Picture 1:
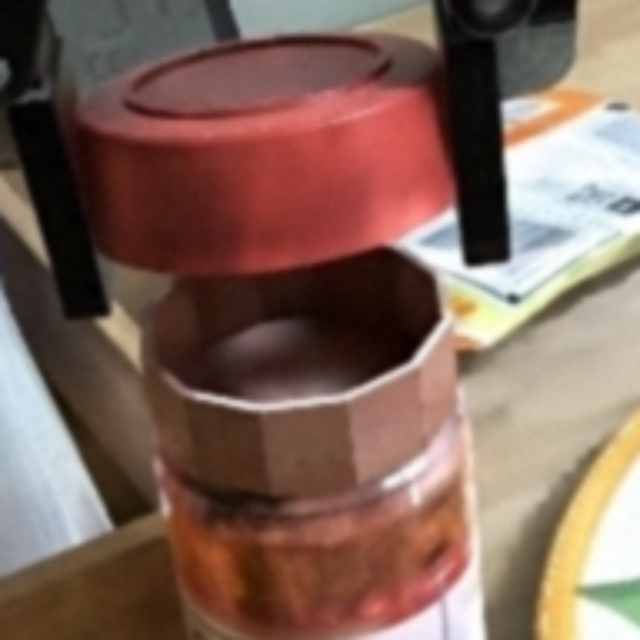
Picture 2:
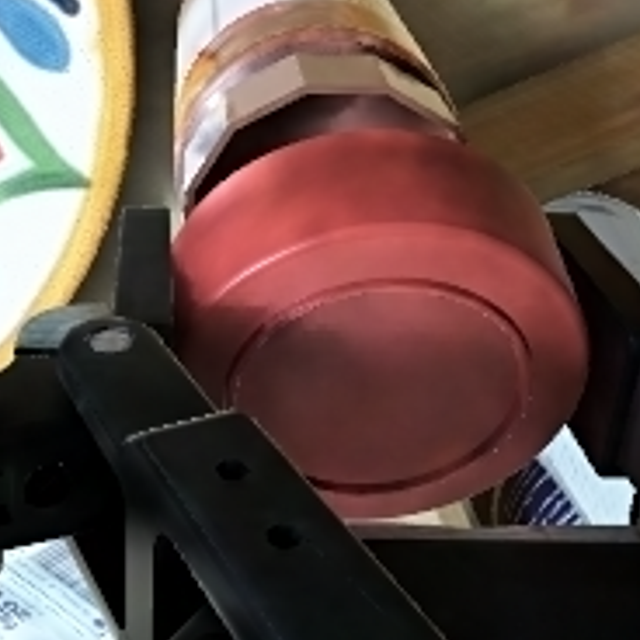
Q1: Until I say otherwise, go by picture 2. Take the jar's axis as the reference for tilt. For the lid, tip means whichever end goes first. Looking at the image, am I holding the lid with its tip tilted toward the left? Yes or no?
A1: No
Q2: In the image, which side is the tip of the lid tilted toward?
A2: Right
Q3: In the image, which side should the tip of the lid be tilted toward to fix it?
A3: Left
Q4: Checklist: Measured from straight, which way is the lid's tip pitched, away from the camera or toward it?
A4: The tip is pitched 12° toward the camera.
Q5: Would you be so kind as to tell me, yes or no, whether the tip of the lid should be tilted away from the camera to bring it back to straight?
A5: Yes
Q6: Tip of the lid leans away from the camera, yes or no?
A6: No
